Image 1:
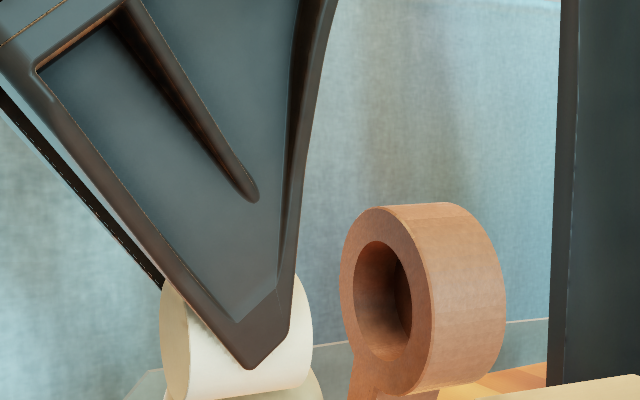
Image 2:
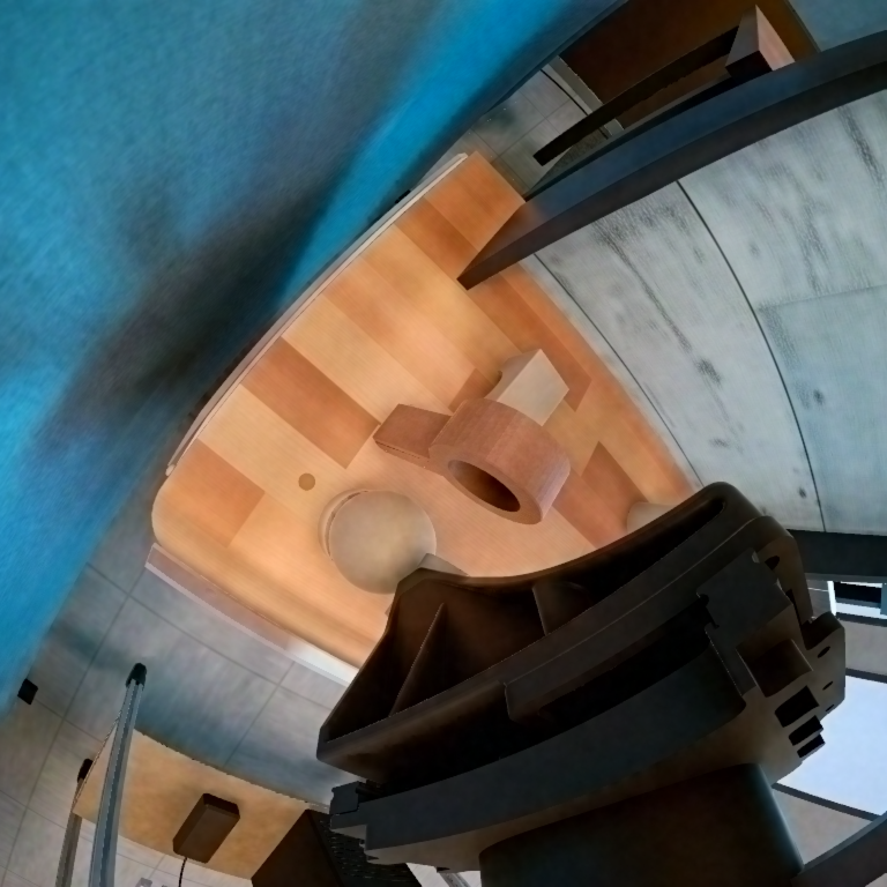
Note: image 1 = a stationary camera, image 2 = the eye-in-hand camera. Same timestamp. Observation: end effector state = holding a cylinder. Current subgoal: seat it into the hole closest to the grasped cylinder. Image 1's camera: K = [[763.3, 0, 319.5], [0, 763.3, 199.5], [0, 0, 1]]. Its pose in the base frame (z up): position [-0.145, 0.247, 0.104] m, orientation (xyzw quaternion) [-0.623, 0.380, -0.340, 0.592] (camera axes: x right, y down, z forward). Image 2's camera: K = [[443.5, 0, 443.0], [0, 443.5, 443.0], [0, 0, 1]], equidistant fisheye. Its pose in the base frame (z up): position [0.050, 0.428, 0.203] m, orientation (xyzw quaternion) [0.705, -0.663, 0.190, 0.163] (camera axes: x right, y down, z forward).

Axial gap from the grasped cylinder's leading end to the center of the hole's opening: 32.2 mm
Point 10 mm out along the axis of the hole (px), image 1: (347, 304)
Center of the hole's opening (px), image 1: (380, 300)
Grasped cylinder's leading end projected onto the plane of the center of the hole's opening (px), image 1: (404, 311)
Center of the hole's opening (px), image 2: (483, 486)
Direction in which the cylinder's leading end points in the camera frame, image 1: [0.91, -0.03, 0.41]
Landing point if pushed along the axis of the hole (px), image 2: (502, 506)
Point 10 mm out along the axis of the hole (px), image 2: (469, 508)
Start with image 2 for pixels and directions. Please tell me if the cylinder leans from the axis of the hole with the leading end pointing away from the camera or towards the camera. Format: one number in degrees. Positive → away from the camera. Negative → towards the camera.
1.1
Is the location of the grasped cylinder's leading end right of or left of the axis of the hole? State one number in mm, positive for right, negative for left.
10.4
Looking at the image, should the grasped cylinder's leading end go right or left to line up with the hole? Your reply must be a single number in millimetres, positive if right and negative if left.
-10.4
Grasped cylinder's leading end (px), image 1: (289, 326)
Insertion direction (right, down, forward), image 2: [0.56, -0.76, 0.33]
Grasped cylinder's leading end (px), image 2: (458, 573)
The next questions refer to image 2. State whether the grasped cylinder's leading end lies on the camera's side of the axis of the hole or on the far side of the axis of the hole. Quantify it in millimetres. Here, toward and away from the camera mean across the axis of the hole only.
Far side, 7.2 mm
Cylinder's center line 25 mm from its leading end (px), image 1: (187, 337)
